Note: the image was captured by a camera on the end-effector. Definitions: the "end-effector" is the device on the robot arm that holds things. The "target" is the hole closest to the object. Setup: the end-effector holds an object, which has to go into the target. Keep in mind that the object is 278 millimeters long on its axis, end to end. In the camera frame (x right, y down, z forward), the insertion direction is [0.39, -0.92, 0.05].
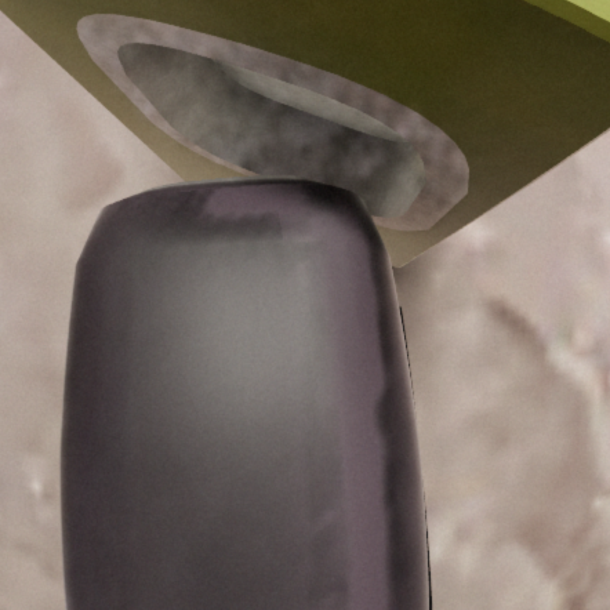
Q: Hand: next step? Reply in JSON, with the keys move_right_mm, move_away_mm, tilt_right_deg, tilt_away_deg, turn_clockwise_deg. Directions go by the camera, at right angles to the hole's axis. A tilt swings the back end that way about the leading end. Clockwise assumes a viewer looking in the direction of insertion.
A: {"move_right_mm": 0.1, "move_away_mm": 0.0, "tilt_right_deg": -24, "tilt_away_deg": 12, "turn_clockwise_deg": 0}
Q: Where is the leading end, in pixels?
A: (241, 217)
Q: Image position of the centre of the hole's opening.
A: (274, 145)
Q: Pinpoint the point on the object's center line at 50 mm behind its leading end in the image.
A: (253, 547)
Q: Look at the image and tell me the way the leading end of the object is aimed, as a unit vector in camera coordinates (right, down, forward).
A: [-0.04, -0.98, 0.22]
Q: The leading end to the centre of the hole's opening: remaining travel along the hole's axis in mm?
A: 12.5 mm
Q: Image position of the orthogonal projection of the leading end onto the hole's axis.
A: (242, 217)
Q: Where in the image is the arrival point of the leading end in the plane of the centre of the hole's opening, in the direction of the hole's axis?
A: (274, 144)
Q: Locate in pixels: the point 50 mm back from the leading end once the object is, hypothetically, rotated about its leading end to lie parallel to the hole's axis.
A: (122, 500)
